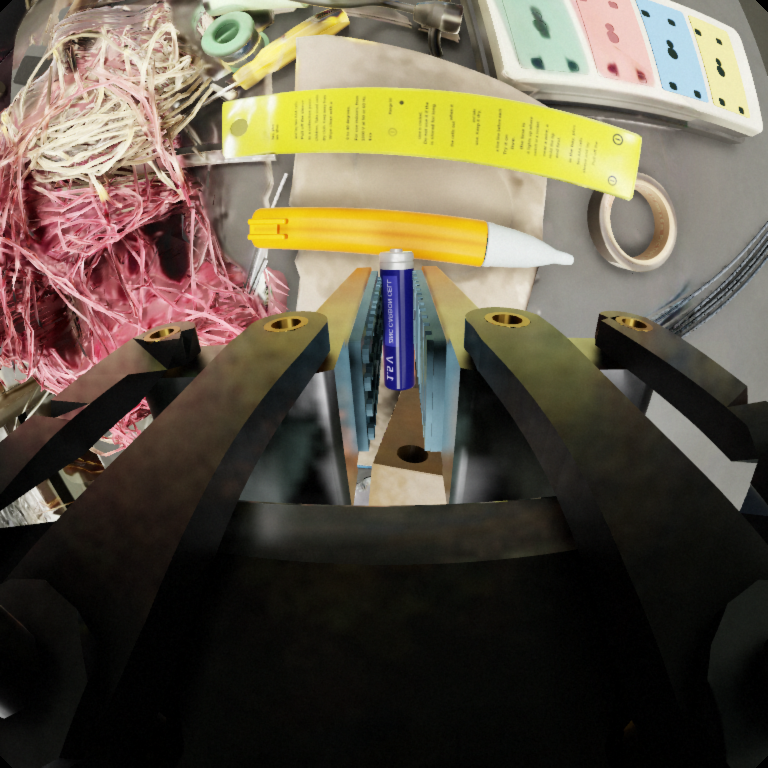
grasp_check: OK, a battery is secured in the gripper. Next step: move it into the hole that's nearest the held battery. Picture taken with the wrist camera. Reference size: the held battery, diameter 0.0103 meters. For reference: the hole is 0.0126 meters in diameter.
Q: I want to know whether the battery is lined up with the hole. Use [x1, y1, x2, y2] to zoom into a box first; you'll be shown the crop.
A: [240, 260, 530, 550]
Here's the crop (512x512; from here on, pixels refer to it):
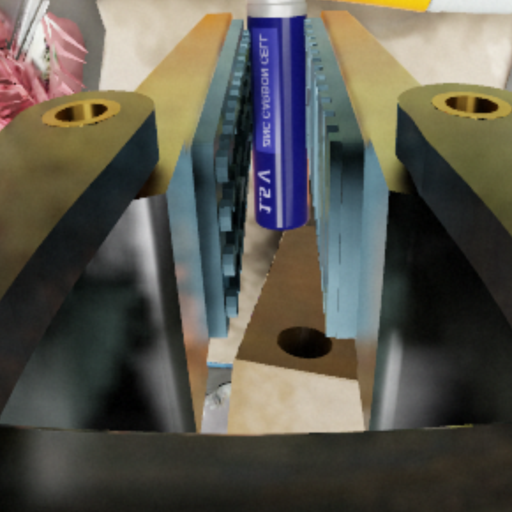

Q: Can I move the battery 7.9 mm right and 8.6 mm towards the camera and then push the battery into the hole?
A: No. That move goes the wrong way. Swing the battery's rear end 7° right, pivoting on its leading end. Move the battery 7.9 mm right and 8.6 mm away from the camera. Then guide it straight in.

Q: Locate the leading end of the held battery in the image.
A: (282, 220)

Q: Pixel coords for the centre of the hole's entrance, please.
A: (304, 342)

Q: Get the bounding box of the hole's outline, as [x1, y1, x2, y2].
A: [276, 326, 332, 358]

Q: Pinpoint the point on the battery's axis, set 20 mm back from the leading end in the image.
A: (279, 117)

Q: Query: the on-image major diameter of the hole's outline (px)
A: 56

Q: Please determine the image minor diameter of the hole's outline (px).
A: 31

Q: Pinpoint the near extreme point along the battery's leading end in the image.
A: (279, 232)

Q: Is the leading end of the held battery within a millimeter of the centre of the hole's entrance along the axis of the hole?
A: no

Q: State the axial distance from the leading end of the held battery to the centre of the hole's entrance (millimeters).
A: 32.2

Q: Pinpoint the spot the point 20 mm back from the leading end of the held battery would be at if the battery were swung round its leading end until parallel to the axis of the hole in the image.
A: (293, 118)

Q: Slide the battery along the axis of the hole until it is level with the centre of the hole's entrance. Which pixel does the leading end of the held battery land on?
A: (265, 359)
